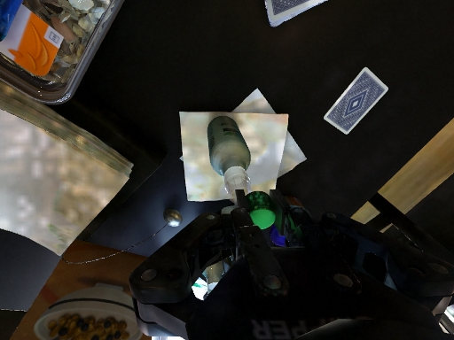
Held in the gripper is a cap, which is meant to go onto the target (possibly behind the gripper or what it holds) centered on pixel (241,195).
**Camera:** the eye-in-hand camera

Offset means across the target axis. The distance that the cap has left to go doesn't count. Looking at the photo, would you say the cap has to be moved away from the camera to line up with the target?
No
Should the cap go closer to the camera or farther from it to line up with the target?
Closer
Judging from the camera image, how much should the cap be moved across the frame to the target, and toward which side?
11 mm toward the left
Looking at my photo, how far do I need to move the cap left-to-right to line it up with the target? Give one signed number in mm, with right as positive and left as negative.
-11 mm
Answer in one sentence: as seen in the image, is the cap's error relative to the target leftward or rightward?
Its error is rightward.
